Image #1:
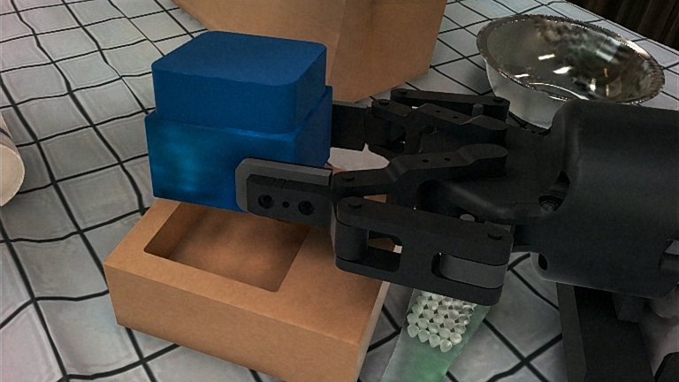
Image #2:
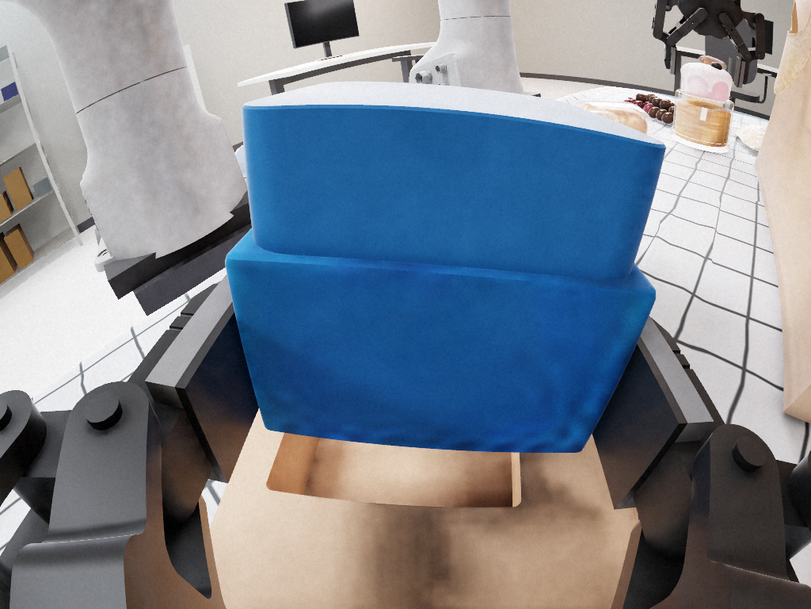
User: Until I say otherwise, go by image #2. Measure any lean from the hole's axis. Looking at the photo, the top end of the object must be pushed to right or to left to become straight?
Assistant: left
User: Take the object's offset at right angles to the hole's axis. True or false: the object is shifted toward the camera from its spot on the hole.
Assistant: True
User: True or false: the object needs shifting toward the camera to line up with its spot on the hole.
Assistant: False
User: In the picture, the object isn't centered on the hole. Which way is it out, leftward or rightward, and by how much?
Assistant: Rightward, 10 mm
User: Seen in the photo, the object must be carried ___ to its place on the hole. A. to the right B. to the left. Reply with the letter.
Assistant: B
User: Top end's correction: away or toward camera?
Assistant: toward
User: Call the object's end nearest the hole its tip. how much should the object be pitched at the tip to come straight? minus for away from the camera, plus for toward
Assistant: -3°
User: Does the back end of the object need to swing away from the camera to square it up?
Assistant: No
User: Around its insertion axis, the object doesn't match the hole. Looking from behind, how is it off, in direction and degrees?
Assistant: Counter-clockwise by 3°
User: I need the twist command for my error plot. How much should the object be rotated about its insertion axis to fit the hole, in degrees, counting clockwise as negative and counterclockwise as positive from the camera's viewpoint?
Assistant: -3°
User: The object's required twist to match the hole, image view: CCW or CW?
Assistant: CW
